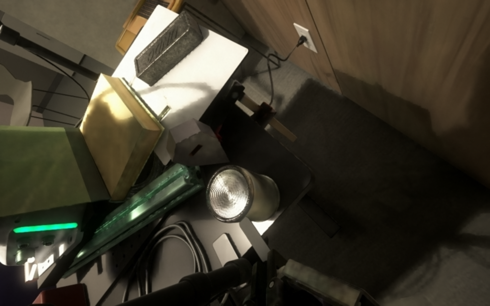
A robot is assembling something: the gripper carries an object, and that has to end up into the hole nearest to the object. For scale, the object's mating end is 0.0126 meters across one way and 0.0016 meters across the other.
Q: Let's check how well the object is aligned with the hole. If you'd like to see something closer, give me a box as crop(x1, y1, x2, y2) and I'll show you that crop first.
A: crop(140, 60, 350, 270)
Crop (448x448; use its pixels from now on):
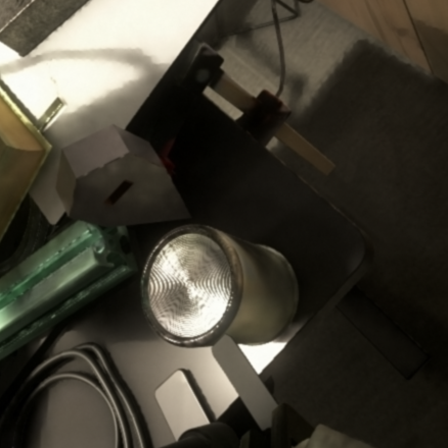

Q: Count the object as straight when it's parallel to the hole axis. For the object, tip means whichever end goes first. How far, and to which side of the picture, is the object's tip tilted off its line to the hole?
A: 5° to the left

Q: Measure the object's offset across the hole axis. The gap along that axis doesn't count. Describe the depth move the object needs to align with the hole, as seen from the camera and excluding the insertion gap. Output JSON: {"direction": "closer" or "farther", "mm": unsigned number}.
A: {"direction": "farther", "mm": 5.2}

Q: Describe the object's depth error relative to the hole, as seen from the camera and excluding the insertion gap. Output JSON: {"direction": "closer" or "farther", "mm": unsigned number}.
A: {"direction": "closer", "mm": 5.2}

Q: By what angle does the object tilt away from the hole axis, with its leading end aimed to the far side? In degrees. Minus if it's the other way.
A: 1

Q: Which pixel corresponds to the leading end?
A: (218, 340)

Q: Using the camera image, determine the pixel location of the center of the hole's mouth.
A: (118, 193)

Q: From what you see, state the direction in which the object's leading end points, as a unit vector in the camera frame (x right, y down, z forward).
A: [-0.56, -0.64, 0.52]

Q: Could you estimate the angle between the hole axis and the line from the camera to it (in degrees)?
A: 52 deg

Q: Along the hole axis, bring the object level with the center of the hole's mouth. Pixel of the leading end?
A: (128, 181)

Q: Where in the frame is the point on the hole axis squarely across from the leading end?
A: (205, 352)

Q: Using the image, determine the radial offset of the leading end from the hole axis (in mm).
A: 9.6 mm
